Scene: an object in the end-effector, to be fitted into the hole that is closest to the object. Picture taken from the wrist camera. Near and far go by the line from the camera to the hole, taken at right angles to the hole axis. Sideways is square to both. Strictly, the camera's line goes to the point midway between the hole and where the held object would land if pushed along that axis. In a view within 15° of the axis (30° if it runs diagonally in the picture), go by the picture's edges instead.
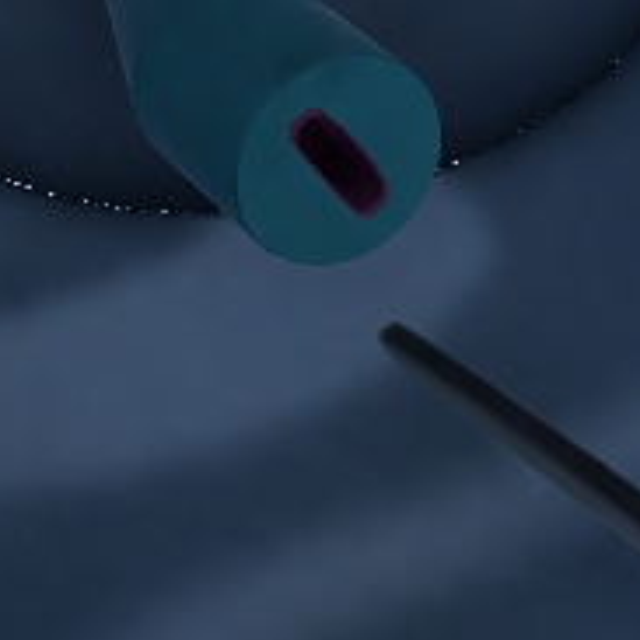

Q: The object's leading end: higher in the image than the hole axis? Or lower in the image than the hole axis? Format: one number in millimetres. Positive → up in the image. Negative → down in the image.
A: -8.5
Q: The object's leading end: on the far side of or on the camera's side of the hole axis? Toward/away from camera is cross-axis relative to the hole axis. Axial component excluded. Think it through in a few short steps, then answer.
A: Leading end at (398, 341), hole at (341, 162)
Gap along the axis ≈ 10.3 mm
Pushed straight in, it lands at (344, 291)
Its miss has a component of 87.7 px away from the camera
Scale that way ≈ 8.77 px/mm
Offset = 87.7 / 8.77 = 10.0 mm
=> Far side
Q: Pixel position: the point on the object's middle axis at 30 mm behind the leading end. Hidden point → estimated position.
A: (590, 481)
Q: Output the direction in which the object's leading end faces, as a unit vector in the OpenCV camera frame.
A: [-0.59, -0.31, 0.74]
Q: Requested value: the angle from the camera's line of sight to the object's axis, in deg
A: 39°
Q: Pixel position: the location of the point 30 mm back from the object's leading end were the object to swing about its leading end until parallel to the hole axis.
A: (577, 505)
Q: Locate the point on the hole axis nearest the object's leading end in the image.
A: (397, 209)
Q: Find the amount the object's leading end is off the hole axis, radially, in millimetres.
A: 13.1 mm
